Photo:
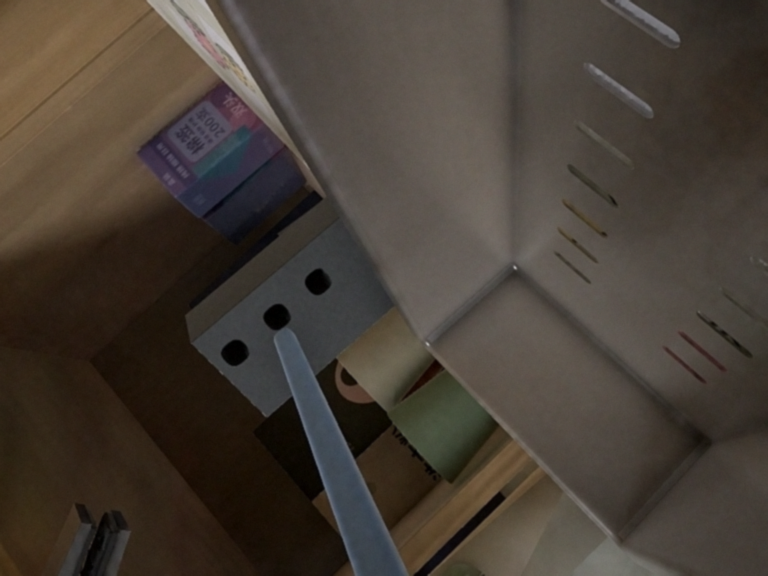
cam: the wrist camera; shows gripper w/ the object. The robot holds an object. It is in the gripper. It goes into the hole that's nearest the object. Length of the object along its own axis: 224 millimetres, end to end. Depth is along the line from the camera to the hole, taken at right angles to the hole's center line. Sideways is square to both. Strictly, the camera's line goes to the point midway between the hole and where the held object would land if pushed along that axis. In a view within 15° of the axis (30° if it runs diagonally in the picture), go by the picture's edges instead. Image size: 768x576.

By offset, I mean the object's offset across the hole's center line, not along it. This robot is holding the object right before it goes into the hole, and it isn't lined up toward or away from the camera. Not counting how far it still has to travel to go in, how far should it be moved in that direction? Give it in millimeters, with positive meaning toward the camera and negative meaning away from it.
-4.0 mm
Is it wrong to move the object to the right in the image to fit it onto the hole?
No
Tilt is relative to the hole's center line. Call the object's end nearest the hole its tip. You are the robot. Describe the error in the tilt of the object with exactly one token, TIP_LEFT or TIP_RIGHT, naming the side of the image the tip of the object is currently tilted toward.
TIP_RIGHT
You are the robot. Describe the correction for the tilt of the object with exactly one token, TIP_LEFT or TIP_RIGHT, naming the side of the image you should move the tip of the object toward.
TIP_LEFT
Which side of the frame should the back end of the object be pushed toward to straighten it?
Right
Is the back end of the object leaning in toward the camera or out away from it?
away
